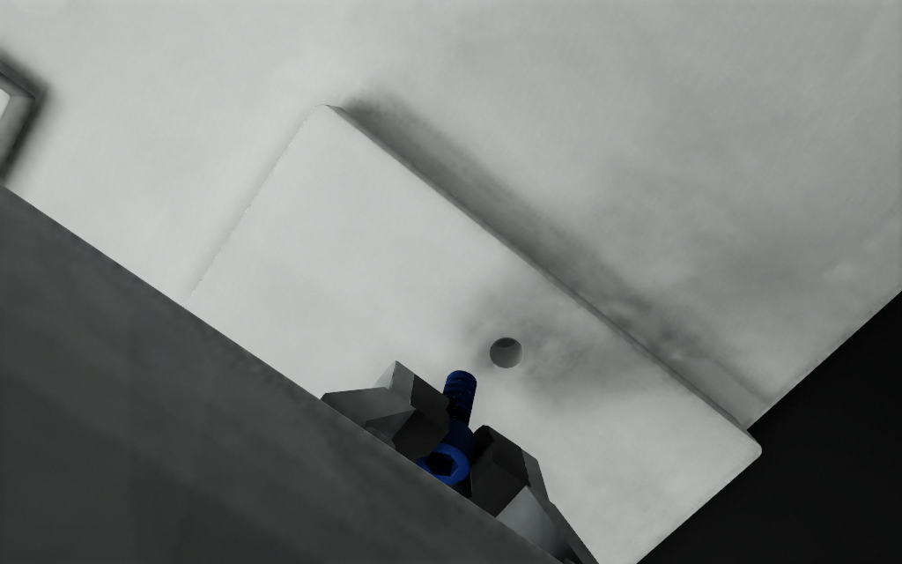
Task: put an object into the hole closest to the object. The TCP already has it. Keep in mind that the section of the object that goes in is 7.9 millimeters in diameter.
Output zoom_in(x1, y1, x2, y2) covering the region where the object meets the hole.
zoom_in(340, 320, 530, 510)
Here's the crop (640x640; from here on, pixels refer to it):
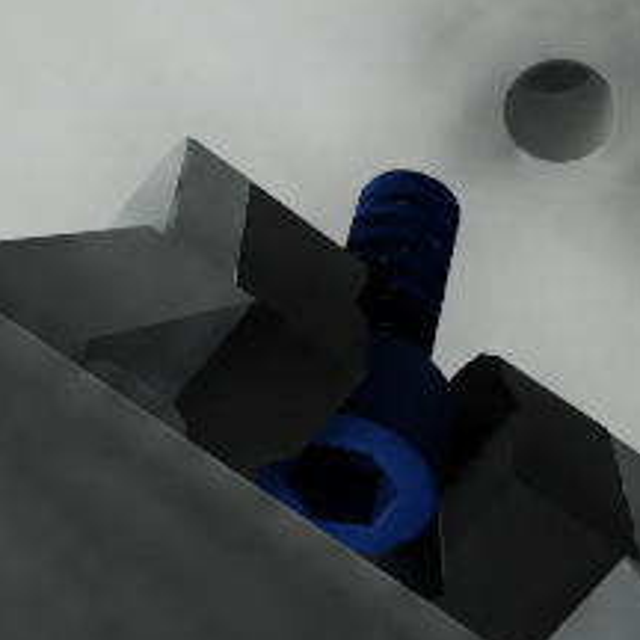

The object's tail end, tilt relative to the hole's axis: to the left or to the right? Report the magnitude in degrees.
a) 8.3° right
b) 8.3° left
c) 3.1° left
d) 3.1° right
b

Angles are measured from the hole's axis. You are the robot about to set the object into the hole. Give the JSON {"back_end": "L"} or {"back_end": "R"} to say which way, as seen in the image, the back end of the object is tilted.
{"back_end": "L"}

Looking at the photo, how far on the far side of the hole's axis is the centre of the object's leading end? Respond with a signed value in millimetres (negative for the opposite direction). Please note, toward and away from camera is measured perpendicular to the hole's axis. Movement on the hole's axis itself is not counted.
4

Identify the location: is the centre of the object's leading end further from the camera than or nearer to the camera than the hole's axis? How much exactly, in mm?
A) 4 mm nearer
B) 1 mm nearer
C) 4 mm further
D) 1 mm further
C

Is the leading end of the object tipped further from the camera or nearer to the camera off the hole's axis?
Nearer

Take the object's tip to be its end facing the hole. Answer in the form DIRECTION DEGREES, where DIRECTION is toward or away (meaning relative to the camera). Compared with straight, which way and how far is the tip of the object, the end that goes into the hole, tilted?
toward 10.8
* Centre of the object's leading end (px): [409, 206]
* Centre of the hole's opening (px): [560, 111]
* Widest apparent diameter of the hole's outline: 111 px
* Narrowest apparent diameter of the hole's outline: 101 px
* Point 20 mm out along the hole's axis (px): [578, 232]
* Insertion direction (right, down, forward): [0.04, -0.28, 0.96]
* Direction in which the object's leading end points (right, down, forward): [0.17, -0.46, 0.87]
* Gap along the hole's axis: 8 mm
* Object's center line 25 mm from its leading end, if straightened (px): [400, 393]
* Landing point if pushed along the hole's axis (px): [412, 160]
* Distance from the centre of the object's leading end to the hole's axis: 13 mm
